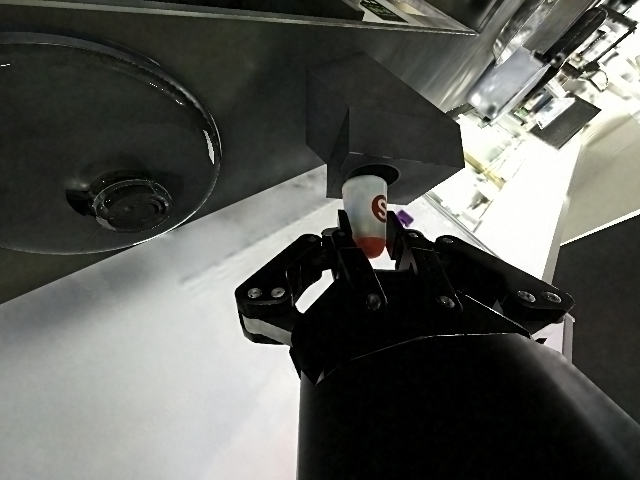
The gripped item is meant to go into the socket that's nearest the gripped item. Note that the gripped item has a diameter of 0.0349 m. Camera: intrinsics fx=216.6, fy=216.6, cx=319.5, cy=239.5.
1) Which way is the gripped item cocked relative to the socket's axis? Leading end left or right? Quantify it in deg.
Left, 1°

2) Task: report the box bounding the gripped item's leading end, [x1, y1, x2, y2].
[343, 173, 385, 192]

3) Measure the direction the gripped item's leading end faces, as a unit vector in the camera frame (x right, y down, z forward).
[0.01, -0.98, 0.20]

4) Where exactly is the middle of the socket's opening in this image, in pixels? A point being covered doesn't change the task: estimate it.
(372, 178)

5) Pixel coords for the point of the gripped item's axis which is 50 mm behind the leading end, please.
(365, 245)

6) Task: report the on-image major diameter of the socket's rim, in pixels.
52 px

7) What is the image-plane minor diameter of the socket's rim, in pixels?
24 px

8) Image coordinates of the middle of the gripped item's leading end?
(364, 184)

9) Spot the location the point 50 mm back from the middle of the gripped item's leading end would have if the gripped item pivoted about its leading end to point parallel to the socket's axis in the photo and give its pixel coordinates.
(365, 245)

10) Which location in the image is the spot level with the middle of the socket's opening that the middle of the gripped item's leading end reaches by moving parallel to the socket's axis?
(364, 180)

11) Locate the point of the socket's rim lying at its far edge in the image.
(372, 189)
